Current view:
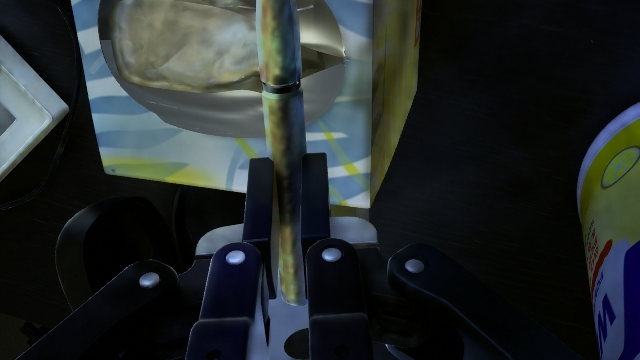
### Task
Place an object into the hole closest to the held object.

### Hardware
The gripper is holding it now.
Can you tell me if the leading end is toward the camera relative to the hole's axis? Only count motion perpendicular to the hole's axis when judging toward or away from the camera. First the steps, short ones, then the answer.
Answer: Leading end at [298, 296], hole at [307, 342]
Gap along the axis ≈ 16.9 mm
Pushed straight in, it lands at [307, 337]
Its miss has a component of 5.1 px away from the camera
Scale that way ≈ 1.89 px/mm
Offset = 5.1 / 1.89 = 2.7 mm
Final answer: No
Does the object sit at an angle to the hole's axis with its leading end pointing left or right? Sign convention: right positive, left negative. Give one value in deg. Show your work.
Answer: Leading end at [298, 296]
50 mm back along its center line: [288, 162]
If it were straight, that would be at [267, 157]
The difference has a component of 18.5 px right
At about 3.46 px/mm, that's 18.5 / 3.46 = 5.3 mm
Its tail end leans asin(5.3 / 50) = 6° that way, so its leading end points left
Final answer: -6
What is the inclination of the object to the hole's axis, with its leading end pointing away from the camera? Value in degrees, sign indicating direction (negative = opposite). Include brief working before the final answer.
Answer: If it were straight, the object would be seen about 56° from end-on
It's seen about 49° from end-on
Its tail end leans 56 - 49 = 7° toward the camera, so its leading end points away from the camera
Final answer: +7
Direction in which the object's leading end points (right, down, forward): [0.04, 0.86, 0.52]
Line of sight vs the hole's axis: 52°
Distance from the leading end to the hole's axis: 2.8 mm
